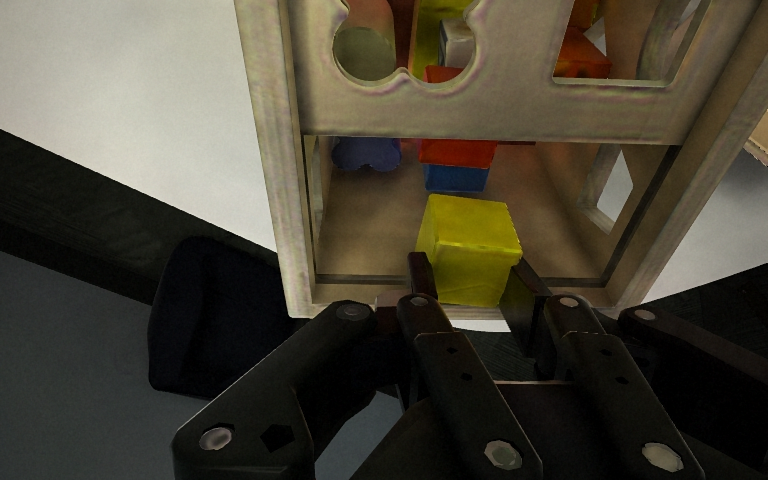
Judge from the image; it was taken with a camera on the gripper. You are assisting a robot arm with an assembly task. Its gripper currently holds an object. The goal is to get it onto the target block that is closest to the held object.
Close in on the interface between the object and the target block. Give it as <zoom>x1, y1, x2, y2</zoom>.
<zoom>320, 70, 570, 320</zoom>
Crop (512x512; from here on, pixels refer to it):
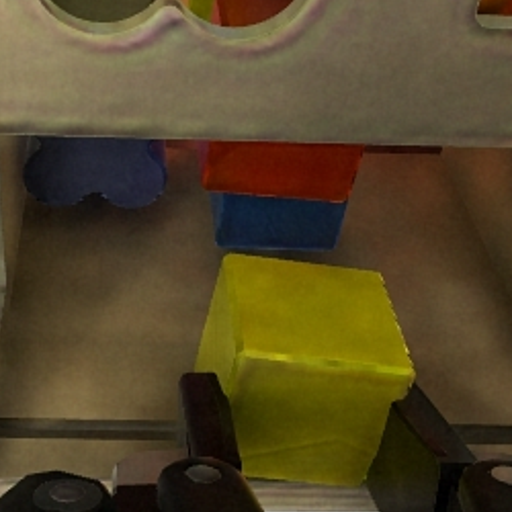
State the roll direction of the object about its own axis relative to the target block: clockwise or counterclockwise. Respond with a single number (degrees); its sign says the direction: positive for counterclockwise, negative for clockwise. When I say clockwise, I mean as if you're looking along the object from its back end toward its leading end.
-6
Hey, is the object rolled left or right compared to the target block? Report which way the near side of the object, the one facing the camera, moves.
right
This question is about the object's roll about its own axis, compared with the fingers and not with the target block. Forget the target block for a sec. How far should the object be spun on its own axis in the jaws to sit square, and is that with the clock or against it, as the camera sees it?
7 degrees against the clock
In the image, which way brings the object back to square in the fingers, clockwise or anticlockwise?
anticlockwise
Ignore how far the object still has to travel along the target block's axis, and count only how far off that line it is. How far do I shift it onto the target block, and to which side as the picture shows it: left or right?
6 mm to the right
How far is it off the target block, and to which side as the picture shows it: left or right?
6 mm to the left
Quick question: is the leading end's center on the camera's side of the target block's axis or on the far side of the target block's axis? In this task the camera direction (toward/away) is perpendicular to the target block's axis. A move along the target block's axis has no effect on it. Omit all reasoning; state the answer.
camera's side
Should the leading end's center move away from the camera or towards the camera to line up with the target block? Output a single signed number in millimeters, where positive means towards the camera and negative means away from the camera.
-3
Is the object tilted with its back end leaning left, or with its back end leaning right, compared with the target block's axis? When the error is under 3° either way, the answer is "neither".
neither
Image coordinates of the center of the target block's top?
(286, 199)
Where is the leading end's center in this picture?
(283, 322)
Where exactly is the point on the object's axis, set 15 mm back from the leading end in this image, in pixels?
(294, 375)
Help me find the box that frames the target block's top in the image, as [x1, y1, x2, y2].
[215, 139, 363, 254]
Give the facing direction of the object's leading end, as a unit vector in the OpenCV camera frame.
[0.00, -0.66, 0.75]
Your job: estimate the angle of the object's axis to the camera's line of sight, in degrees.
41
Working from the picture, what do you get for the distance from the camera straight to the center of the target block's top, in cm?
21.7 cm
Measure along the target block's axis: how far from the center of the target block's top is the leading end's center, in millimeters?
45 mm
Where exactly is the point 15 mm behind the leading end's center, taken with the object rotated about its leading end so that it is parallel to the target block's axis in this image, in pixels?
(294, 375)
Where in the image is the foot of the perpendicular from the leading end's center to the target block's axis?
(315, 325)
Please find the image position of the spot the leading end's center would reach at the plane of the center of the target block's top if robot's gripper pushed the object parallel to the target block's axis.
(258, 196)
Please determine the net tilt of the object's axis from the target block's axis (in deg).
0
